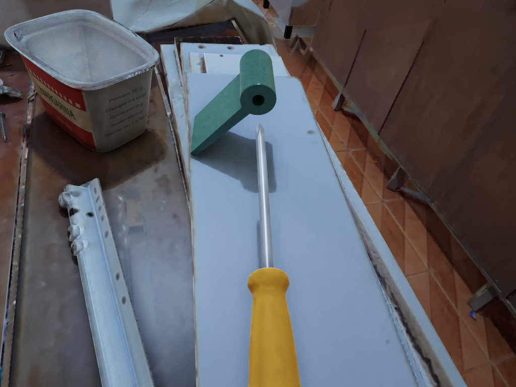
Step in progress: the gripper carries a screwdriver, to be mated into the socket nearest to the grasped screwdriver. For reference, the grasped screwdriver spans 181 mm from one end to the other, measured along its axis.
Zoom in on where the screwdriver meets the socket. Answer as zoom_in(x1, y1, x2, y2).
zoom_in(220, 80, 320, 180)
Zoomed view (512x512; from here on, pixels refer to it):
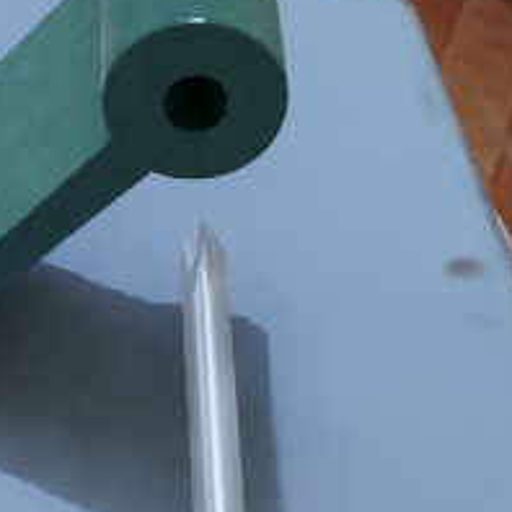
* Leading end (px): [201, 220]
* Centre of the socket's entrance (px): [195, 104]
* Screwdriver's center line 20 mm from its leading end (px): [208, 359]
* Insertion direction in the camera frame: [-0.04, -0.75, 0.67]
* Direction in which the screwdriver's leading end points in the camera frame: [-0.04, -0.81, 0.59]
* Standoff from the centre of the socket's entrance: 24 mm
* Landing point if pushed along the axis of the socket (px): [192, 91]
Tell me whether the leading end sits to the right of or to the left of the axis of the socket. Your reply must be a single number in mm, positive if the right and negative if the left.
0
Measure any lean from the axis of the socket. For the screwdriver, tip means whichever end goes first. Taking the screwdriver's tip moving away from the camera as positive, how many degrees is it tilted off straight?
-5°
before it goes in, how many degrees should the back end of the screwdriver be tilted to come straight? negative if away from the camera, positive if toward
+5°
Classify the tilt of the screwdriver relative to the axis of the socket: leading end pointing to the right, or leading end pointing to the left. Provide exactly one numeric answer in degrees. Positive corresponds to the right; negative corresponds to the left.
0
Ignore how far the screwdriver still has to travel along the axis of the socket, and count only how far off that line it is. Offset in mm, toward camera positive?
2 mm
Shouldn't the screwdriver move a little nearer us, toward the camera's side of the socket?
No
